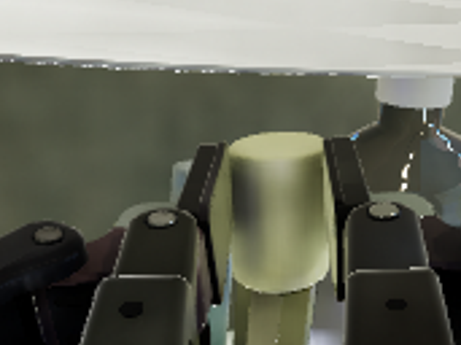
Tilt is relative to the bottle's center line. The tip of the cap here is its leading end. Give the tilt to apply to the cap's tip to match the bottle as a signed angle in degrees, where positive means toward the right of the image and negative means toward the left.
-7.1°
